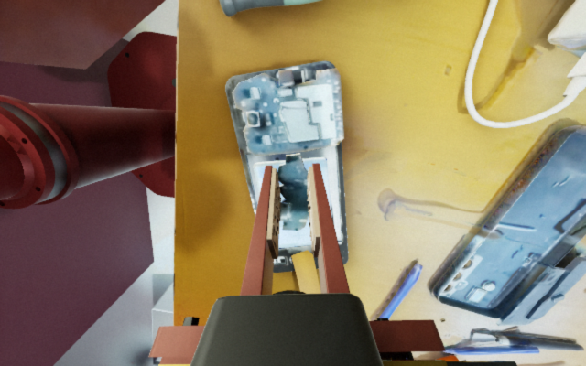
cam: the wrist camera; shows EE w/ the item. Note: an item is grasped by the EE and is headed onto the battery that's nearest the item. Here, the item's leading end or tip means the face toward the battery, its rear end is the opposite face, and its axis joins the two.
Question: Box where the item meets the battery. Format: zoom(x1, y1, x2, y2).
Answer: zoom(150, 60, 450, 360)
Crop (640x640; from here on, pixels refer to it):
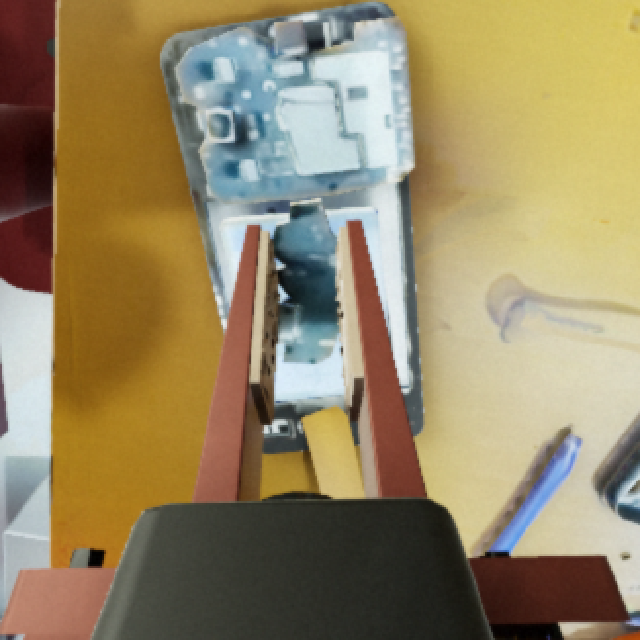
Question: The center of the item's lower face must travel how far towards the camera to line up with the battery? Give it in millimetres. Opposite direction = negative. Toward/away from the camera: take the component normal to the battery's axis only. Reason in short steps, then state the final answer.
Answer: Leading end at (311, 285), battery at (312, 312)
Gap along the axis ≈ 29.4 mm
Pushed straight on, it lands at (311, 253)
Its miss has a component of 59.3 px closer to the camera
Scale that way ≈ 2.6 px/mm
Offset = 59.3 / 2.6 = 22.8 mm
=> -22.8
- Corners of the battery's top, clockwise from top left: (217, 222), (377, 199), (395, 391), (258, 406)
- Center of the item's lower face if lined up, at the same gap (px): (312, 356)
